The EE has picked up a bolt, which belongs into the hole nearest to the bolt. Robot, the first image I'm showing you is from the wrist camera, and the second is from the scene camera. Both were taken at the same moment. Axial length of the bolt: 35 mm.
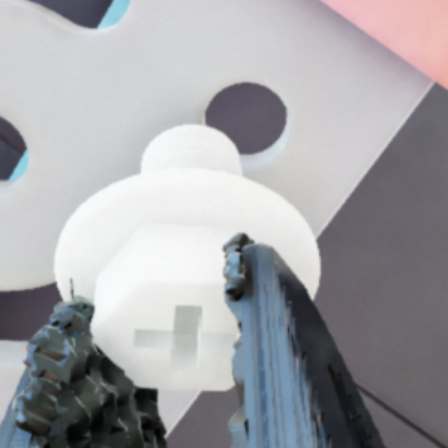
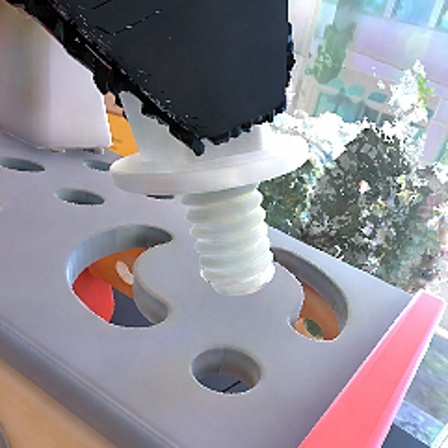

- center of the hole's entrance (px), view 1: [246, 126]
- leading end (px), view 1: [193, 155]
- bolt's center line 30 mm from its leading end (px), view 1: [189, 304]
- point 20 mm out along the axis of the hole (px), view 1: [246, 158]
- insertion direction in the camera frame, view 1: [0.00, -0.35, 0.94]
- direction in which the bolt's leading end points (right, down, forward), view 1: [-0.03, -0.68, 0.74]
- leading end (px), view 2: [244, 282]
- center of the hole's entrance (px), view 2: [227, 368]
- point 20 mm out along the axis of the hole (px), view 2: [243, 291]
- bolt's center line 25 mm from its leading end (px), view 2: [214, 155]
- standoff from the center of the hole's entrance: 18.1 mm
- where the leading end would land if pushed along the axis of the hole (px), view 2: [230, 347]
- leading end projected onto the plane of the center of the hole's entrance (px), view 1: [200, 127]
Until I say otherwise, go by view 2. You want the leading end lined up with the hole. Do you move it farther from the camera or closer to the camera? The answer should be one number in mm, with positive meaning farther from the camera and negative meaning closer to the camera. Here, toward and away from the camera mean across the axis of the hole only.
-8.1
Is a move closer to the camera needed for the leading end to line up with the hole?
yes
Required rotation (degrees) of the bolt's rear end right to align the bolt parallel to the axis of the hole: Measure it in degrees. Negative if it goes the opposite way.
+22
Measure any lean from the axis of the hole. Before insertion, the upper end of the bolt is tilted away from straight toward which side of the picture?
Left
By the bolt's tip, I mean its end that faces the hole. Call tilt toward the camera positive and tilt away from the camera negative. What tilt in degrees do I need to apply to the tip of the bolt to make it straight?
+3°
